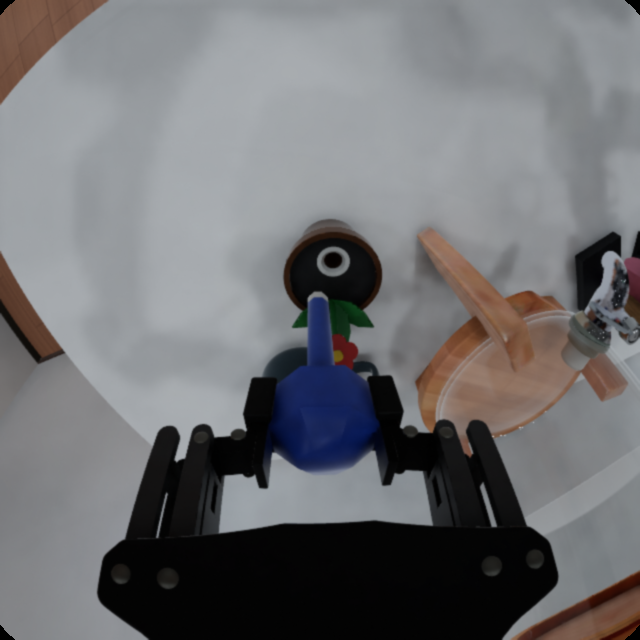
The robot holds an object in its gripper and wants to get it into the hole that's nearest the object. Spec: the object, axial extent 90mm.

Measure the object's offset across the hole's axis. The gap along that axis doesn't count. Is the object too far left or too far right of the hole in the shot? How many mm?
Left, 11 mm
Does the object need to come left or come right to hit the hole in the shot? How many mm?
Right, 11 mm
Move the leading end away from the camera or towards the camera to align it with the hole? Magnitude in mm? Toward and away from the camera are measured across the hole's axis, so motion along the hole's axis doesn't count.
5 mm away
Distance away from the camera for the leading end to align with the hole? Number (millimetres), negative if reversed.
+5
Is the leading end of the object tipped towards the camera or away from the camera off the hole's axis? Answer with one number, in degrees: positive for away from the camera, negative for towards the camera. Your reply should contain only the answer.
+1
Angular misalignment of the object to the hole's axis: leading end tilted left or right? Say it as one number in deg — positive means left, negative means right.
+1
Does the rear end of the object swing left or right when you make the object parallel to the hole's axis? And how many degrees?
1 degree left
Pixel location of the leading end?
[317, 298]
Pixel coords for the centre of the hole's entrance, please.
[333, 261]
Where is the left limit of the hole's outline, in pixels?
[322, 262]
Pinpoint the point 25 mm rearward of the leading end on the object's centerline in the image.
[319, 327]
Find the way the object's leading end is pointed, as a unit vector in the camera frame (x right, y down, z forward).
[-0.03, -0.57, 0.82]
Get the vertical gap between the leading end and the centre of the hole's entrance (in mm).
54
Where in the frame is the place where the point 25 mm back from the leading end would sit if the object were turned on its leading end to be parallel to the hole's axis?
[318, 328]
